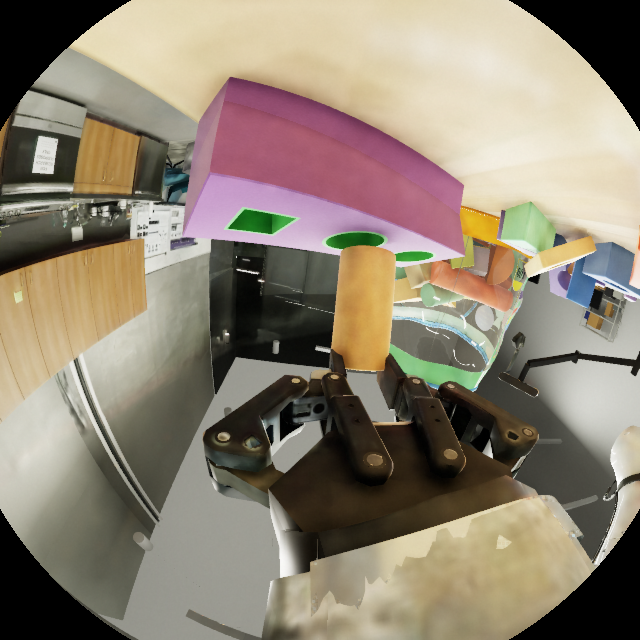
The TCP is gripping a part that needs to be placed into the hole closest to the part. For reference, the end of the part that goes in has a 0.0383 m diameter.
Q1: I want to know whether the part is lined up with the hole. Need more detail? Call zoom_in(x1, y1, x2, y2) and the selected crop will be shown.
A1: zoom_in(260, 160, 470, 370)
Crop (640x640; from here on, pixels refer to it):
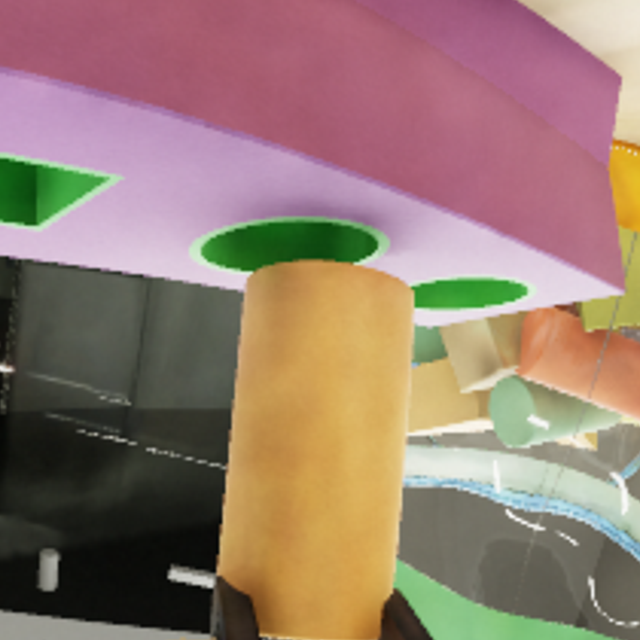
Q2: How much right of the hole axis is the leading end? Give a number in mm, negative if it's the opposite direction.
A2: 8.6
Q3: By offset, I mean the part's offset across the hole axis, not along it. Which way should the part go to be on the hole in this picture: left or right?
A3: left
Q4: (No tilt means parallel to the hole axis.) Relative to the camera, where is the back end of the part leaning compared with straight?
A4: Toward the camera
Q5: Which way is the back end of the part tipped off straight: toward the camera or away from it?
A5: The back end is tipped toward the camera.
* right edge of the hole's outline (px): (379, 246)
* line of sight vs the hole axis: 73°
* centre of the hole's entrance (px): (289, 249)
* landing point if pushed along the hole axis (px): (327, 245)
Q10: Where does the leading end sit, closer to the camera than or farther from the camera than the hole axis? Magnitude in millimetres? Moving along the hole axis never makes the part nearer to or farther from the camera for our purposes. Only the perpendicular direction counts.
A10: Can't tell exactly from this view: somewhere between 9.0 mm closer and 2.0 mm farther. A closer look or another angle would help.
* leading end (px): (330, 287)
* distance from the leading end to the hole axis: 8.8 mm
